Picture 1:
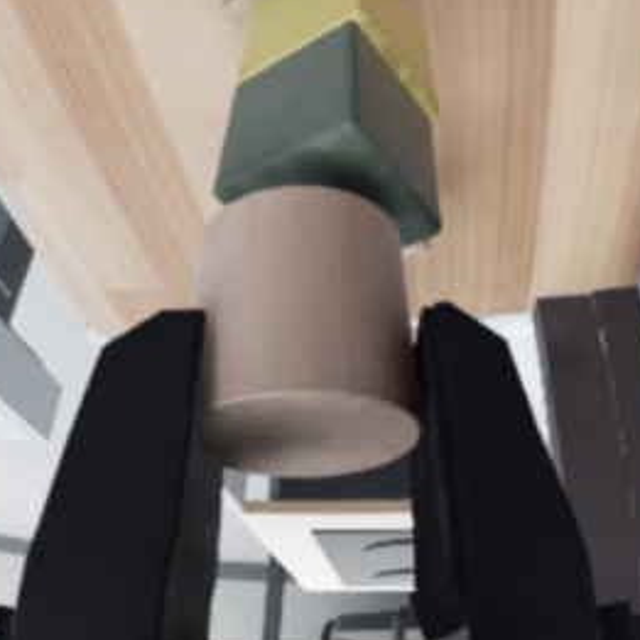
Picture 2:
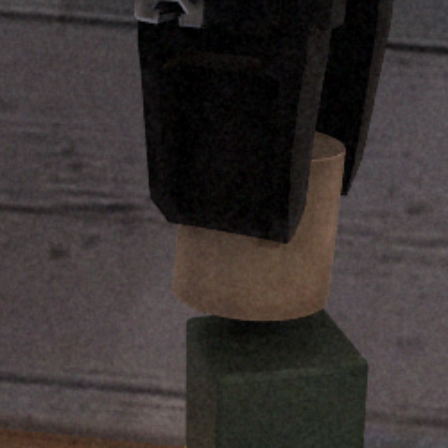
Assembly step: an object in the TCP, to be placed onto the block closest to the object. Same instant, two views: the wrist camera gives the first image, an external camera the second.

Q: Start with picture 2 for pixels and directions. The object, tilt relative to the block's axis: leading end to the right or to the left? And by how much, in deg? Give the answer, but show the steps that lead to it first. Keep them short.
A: Leading end at (250, 292)
10 mm back along its center line: (255, 239)
If it were straight, that would be at (252, 240)
The difference has a component of 2.5 px to the right
At about 5.63 px/mm, that's 2.5 / 5.63 = 0.4 mm
Its back end leans asin(0.4 / 10) = 2° that way, so its leading end points to the left
Answer: 2° left
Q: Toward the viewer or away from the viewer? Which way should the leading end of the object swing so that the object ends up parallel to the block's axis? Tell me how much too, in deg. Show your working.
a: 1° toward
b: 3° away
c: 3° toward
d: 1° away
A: Leading end at (250, 292)
10 mm back along its center line: (255, 239)
If it were straight, that would be at (252, 240)
The difference has a component of 1.2 px away from the viewer
At about 1.99 px/mm, that's 1.2 / 1.99 = 0.6 mm
Its back end leans asin(0.6 / 10) = 3° that way, so its leading end points toward the viewer
Answer: b
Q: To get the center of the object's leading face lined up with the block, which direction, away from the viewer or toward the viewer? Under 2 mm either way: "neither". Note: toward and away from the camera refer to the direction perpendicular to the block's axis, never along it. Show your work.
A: Picture 2: leading end at (250, 292), block at (275, 337)
Picture 1: leading end at (300, 252), block at (330, 217)
Let g be the gap along the axis, d the offset away from picture 2's camera, and s the offset to the right in picture 2
s ≈ -4.8 mm
In picture 2 it looks 7.9 mm out along the axis: 0.91 g + 0.42 d = 7.9
In picture 1 it looks -4.1 mm across the axis (right is positive): 0.95 d + 0.32 s = -4.1
Solving: g = 9.9 mm, d = -2.7 mm
Answer: Away
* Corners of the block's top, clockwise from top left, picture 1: (206, 196), (353, 124), (447, 236), (312, 287)
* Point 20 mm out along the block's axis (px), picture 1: (326, 326)
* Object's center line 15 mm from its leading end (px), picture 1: (301, 345)
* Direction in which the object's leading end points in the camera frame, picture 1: [0.00, -0.76, 0.65]
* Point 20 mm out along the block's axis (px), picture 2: (279, 236)
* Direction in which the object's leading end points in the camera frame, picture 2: [-0.11, 0.96, 0.27]
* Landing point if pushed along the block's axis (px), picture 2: (249, 342)
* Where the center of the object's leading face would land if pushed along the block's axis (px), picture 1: (303, 200)
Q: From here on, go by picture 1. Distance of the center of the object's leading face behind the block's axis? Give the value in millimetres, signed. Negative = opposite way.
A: -3.5
